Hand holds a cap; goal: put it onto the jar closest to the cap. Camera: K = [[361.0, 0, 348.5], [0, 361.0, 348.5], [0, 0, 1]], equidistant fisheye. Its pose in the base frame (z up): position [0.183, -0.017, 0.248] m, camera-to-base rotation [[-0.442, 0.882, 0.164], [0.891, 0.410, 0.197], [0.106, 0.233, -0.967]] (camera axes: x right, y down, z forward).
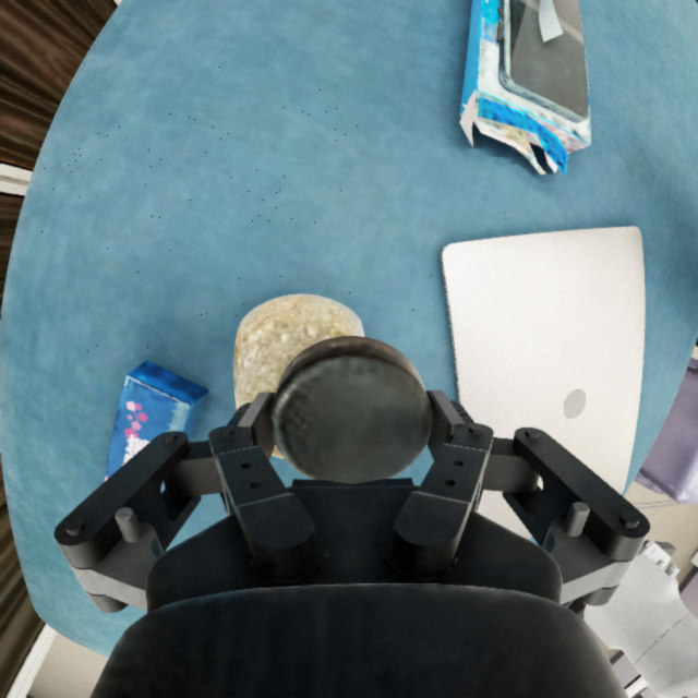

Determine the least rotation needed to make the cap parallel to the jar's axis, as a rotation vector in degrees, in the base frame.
[-1, -12, 0]

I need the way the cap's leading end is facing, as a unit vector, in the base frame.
[-0.20, 0.02, -0.98]

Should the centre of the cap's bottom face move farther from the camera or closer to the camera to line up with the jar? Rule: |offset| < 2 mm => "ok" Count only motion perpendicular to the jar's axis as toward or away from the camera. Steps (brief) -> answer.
Leading end at (350,405), jar at (300,411)
Gap along the axis ≈ 9.8 mm
Pushed straight on, it lands at (348,397)
Its miss has a component of 8.9 px closer to the camera
Scale that way ≈ 1.98 px/mm
Offset = 8.9 / 1.98 = 4.5 mm
=> Farther

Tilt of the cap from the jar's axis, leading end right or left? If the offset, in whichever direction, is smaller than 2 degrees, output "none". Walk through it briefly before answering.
Leading end at (350,405)
10 mm back along its center line: (350,417)
If it were straight, that would be at (353,414)
The difference has a component of 2.8 px left
At about 2.41 px/mm, that's 2.8 / 2.41 = 1.2 mm
Its rear end leans asin(1.2 / 10) = 7° that way, so its leading end points right
=> Right

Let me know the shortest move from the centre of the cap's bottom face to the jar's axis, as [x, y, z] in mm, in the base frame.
[15.7, -17.4, 0.0]

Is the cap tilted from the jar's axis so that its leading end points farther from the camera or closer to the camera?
Closer

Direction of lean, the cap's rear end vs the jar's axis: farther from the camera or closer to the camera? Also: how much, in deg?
Farther, 9 degrees

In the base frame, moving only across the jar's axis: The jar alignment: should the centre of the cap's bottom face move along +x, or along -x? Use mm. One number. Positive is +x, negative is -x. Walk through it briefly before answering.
Move right ≈ -23.0 mm, along [-0.51, 0.86, 0.00]
Move farther from the camera ≈ 4.5 mm, along [0.86, 0.51, 0.00]
x: -23.0 × -0.51 + 4.5 × 0.86 = 15.6 mm
=> 15.6

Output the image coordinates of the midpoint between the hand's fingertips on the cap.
(350,413)

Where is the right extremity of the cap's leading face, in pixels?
(424,400)

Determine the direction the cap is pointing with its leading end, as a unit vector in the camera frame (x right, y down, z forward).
[0.00, -0.40, 0.92]

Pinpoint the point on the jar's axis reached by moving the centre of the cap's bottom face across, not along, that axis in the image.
(299,419)

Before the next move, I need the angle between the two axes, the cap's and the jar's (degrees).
12 degrees
